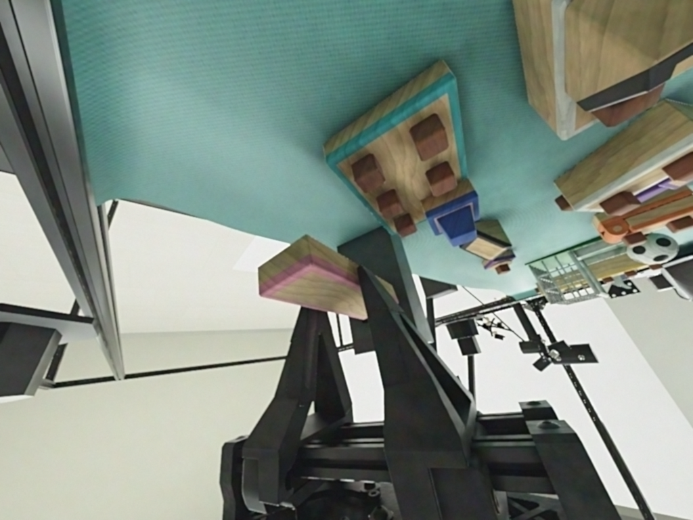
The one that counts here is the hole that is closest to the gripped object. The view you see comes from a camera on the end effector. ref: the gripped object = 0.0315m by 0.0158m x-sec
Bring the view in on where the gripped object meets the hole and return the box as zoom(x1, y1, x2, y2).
zoom(220, 170, 430, 380)
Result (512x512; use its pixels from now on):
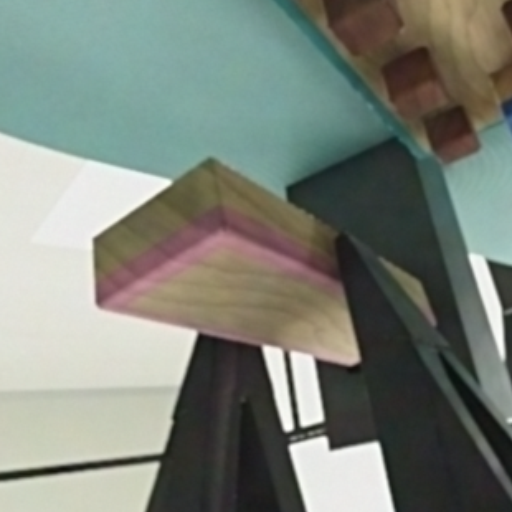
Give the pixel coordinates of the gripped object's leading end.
[384, 323]
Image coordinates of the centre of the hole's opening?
[387, 336]
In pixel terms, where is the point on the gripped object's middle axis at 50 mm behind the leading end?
[295, 289]
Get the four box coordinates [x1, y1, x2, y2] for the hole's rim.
[338, 294, 443, 376]
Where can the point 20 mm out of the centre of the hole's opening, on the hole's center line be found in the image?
[360, 328]
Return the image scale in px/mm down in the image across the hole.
3.1
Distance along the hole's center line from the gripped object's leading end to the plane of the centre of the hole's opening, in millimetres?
11.8 mm
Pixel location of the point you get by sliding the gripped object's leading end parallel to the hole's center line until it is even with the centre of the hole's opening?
[398, 328]
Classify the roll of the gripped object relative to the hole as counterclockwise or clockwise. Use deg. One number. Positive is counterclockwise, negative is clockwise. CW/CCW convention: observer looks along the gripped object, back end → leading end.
+7
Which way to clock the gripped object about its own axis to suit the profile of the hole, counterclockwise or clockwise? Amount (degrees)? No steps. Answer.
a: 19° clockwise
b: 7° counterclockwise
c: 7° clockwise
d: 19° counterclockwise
c
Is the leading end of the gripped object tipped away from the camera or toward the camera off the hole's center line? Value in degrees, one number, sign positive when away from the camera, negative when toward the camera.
-1
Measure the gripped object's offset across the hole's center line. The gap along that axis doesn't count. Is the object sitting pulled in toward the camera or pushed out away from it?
Pulled in toward the camera, 3.1 mm.
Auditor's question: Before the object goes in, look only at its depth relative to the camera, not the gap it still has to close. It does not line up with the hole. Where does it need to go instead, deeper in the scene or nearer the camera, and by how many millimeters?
Deeper in the scene, 3.1 mm
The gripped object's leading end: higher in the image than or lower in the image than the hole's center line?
higher
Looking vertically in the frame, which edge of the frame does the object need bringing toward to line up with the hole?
The bottom edge
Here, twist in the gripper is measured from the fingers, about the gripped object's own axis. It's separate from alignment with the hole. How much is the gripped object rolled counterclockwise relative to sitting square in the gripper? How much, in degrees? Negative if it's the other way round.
+7
